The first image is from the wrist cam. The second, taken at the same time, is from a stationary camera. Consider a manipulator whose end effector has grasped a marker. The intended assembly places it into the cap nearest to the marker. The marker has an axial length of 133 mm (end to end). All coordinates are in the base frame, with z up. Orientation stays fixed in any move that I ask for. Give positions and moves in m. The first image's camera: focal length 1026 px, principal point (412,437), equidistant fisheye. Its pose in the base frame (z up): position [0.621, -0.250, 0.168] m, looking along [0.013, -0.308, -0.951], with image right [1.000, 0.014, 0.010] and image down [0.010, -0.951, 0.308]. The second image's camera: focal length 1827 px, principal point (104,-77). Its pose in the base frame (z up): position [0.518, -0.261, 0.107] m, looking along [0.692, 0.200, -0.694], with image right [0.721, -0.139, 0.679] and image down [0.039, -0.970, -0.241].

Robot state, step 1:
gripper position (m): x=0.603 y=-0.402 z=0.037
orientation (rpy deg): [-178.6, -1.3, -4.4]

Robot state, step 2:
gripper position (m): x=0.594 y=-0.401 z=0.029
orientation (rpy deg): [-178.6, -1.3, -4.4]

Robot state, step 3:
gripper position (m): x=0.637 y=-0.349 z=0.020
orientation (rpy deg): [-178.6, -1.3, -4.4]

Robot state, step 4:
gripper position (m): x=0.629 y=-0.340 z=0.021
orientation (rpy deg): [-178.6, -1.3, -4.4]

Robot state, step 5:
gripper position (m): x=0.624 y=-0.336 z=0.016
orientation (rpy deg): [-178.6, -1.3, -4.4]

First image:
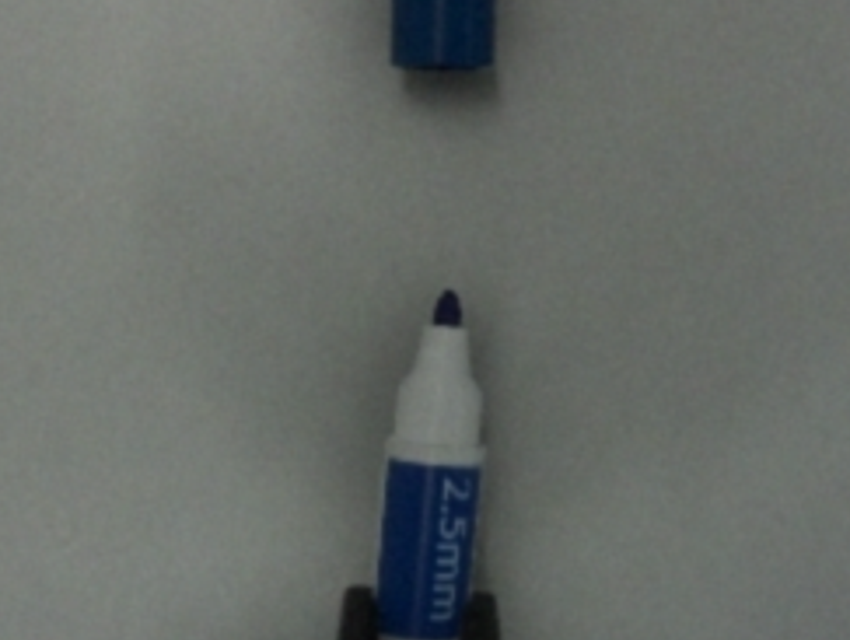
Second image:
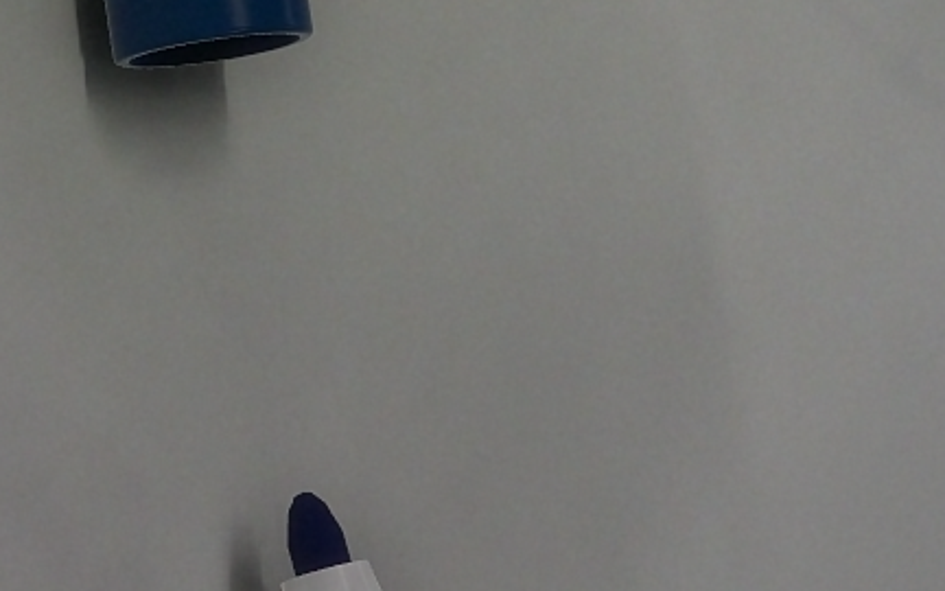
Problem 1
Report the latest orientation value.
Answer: [-178.6, -1.3, -4.4]
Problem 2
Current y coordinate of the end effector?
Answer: -0.336 m
